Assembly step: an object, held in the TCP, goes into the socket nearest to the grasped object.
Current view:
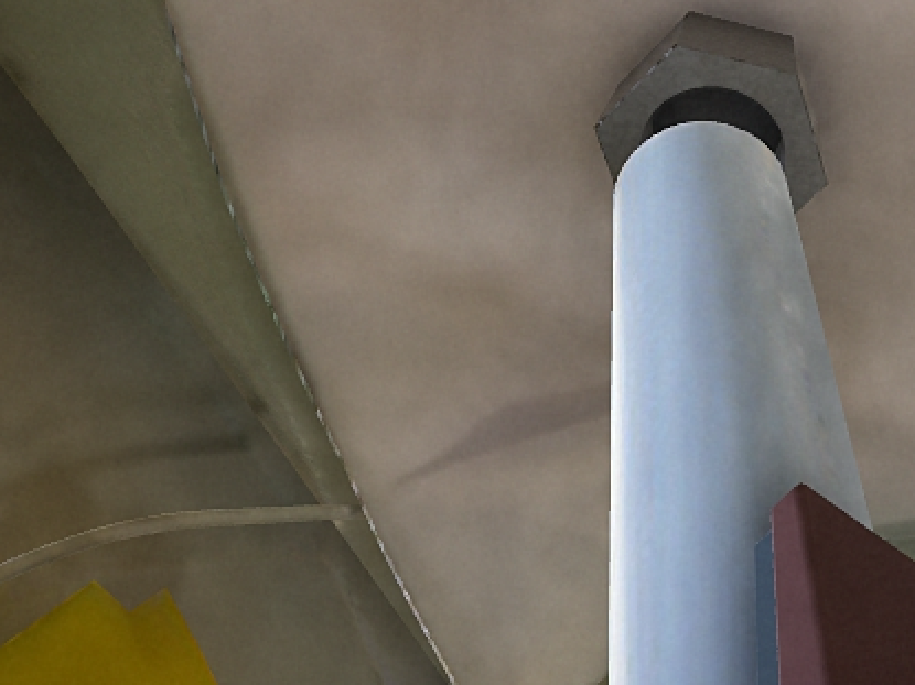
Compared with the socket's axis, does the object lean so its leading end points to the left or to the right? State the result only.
Left

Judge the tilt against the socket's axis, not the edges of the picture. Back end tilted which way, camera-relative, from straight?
Away from the camera.

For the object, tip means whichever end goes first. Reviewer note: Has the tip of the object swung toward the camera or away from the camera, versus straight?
The tip has swung 5° toward the camera.

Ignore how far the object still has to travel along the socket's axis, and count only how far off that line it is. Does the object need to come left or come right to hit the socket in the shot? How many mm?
Right, 1 mm

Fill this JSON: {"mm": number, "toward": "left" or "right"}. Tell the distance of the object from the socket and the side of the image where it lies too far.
{"mm": 1, "toward": "left"}

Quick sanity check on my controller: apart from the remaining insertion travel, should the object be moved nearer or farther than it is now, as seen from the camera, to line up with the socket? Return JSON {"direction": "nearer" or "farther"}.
{"direction": "farther"}

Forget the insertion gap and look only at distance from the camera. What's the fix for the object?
Move it away from the camera.

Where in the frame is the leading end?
(700, 190)

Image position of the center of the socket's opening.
(711, 156)

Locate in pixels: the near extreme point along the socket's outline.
(723, 87)

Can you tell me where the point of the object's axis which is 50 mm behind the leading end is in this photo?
(720, 359)

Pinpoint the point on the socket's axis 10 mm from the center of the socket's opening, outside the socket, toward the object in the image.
(709, 172)

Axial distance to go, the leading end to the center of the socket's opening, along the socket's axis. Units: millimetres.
32 mm

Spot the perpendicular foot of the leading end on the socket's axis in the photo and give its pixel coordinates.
(702, 214)

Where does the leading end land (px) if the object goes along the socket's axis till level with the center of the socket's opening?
(710, 135)

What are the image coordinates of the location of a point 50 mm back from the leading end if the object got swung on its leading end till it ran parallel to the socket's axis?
(675, 330)

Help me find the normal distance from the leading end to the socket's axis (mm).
6 mm
